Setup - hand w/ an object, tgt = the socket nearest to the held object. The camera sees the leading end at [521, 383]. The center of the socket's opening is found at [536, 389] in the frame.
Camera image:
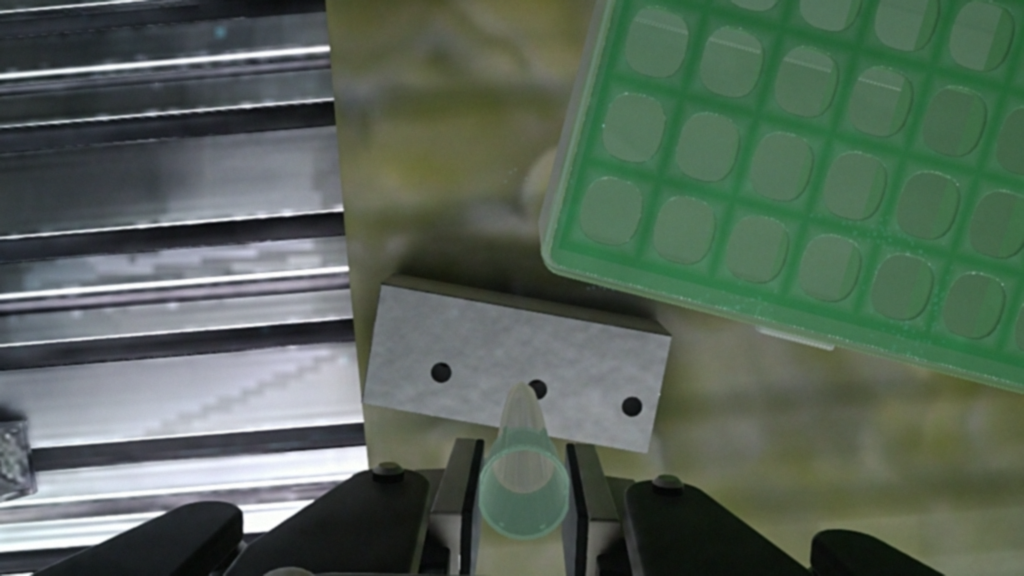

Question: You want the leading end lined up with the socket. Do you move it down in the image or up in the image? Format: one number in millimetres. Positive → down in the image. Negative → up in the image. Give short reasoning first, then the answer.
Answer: Leading end at [521, 383], socket at [536, 389]
Gap along the axis ≈ 7.9 mm
Pushed straight in, it lands at [521, 378]
Its miss has a component of 11.3 px up in the image
Scale that way ≈ 2.87 px/mm
Offset = 11.3 / 2.87 = 3.9 mm
So: 3.9
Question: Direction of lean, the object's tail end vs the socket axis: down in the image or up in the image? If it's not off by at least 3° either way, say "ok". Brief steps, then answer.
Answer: Leading end at [521, 383]
50 mm back along its center line: [521, 404]
If it were straight, that would be at [523, 426]
The difference has a component of 21.5 px up in the image
At about 3.55 px/mm, that's 21.5 / 3.55 = 6.1 mm
Its tail end leans asin(6.1 / 50) = 7° that way, so its leading end points down in the image
So: Up
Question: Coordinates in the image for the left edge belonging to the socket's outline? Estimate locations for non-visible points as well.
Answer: [526, 389]
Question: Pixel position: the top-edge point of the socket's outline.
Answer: [536, 379]
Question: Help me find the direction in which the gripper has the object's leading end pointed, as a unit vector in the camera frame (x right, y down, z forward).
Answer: [0.01, 0.00, 1.00]
